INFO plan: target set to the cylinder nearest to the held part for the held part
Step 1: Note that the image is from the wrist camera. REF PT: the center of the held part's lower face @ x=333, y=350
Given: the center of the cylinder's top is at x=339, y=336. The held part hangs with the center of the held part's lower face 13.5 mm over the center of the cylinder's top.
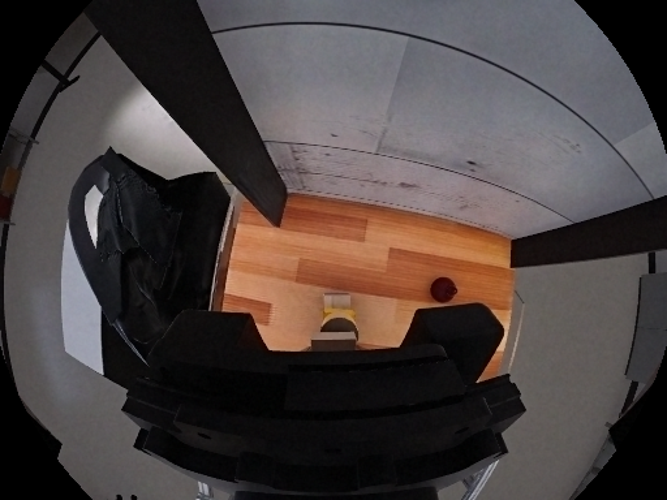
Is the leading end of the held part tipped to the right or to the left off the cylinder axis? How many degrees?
Can't tell exactly from this view: probably between 19° left and 15° right. A closer look or another angle would help.
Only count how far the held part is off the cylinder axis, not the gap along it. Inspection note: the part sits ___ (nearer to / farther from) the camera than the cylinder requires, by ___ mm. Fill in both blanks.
Farther from, 7 mm
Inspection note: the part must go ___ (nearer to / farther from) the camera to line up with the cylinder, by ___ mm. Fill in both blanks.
Nearer to, 7 mm
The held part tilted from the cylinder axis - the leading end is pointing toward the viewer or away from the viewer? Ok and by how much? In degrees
Unclear from this view: probably between 22° toward and 12° away. A closer look or another angle would help.
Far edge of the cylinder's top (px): x=339, y=355
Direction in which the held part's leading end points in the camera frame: [-0.02, 0.00, 1.00]
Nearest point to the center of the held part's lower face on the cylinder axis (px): x=339, y=340
